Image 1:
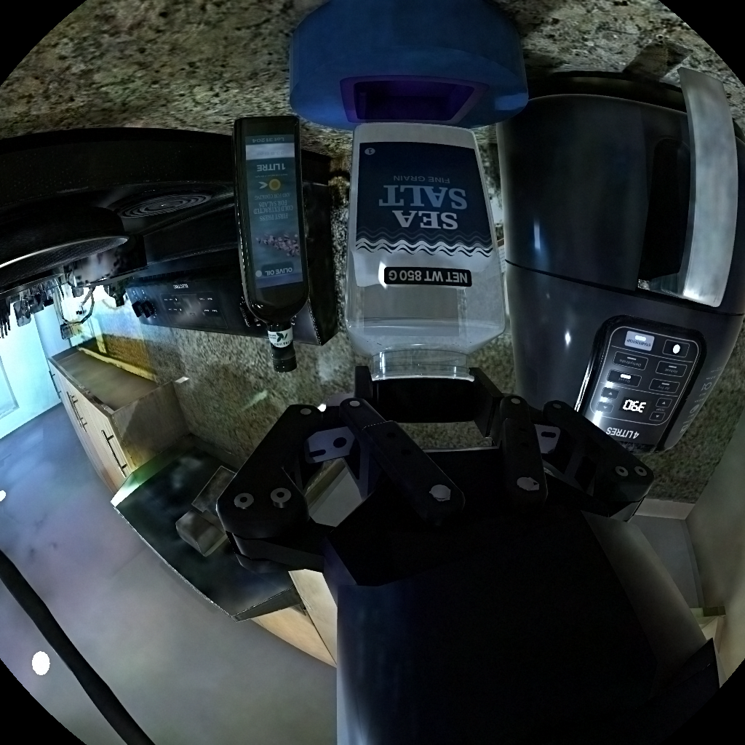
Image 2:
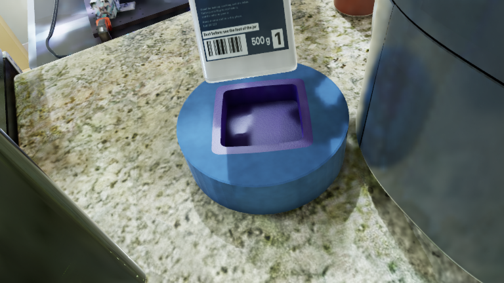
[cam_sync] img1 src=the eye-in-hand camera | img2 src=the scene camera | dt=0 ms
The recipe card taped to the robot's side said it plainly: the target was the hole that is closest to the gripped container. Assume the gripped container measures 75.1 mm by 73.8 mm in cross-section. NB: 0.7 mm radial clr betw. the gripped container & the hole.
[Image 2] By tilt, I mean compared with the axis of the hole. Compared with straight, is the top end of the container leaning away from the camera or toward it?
Away
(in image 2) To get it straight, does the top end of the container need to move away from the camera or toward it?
Toward
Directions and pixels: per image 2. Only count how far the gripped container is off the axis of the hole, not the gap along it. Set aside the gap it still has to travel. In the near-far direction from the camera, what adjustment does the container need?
Move it nearer the camera.
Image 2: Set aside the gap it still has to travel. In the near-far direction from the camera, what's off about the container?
It's too far from the camera.
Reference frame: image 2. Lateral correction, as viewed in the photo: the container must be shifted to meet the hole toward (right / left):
Right
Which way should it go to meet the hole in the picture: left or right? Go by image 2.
Right
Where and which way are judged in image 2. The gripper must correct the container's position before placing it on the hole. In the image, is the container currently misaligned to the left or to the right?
To the left
